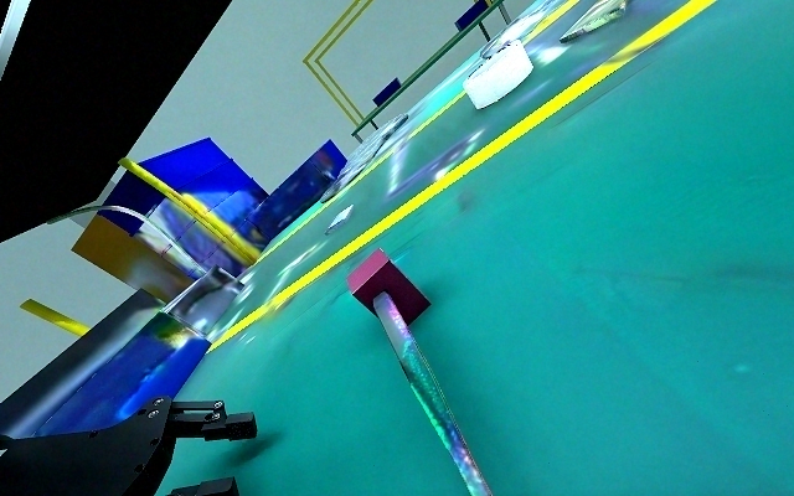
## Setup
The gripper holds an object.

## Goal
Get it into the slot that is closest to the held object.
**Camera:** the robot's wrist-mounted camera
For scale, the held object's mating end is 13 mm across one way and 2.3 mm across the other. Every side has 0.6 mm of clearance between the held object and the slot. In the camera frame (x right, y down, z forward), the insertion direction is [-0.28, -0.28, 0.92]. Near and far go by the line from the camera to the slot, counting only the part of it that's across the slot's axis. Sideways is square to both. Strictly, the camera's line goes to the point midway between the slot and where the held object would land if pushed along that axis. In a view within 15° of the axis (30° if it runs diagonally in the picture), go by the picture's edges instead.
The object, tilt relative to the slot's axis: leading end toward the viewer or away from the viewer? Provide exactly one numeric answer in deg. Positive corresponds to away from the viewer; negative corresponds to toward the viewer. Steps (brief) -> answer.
If it were straight, the object would be seen about 29° from end-on
It's seen about 31° from end-on
Its tail end leans 31 - 29 = 2° away from the viewer, so its leading end points toward the viewer
Final answer: -2
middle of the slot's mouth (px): (379, 296)
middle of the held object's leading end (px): (378, 296)
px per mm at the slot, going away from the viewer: 1.3
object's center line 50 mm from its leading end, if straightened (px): (400, 338)
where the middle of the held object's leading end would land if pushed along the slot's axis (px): (378, 295)
